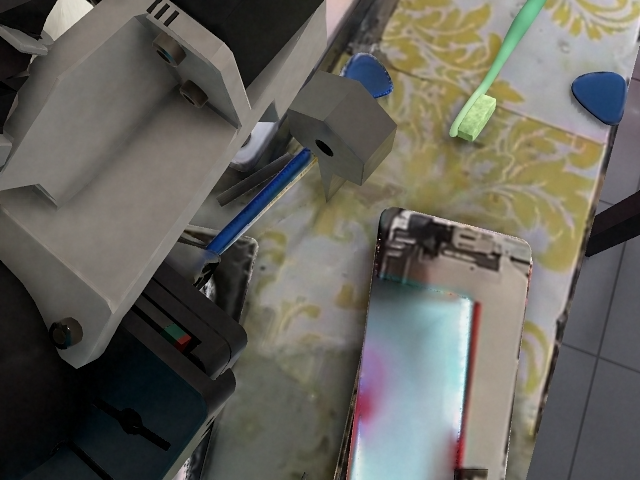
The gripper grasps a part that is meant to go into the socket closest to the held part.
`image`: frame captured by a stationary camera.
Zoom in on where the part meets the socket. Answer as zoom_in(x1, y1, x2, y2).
zoom_in(250, 110, 360, 220)
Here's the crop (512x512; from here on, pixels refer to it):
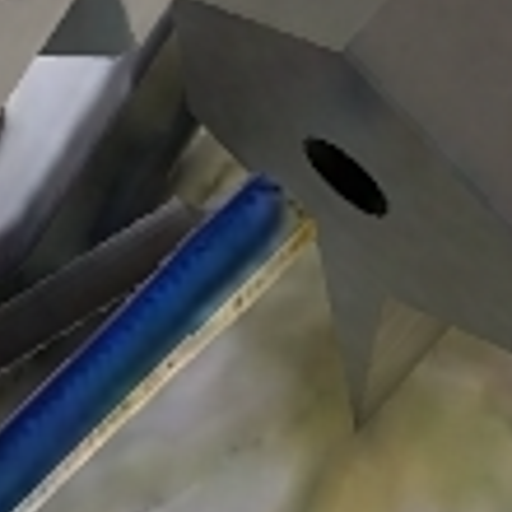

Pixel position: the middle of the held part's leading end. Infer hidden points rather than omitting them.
(285, 205)

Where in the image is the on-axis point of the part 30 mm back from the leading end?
(54, 432)

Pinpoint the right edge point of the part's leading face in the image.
(316, 237)

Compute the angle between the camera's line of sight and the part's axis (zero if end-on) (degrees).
73°

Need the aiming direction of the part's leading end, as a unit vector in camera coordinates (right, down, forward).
[0.68, -0.70, 0.20]

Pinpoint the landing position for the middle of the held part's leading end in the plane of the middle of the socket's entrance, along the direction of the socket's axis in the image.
(321, 165)

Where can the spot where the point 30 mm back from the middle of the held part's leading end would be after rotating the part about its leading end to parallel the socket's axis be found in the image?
(69, 445)

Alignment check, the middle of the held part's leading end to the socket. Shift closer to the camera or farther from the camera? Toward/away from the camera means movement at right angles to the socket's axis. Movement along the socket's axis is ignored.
closer

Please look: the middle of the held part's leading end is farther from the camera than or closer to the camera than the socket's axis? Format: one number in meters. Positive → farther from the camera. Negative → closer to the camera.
0.002

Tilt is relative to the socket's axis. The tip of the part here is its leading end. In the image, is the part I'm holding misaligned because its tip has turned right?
Yes

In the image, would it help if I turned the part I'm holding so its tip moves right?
No
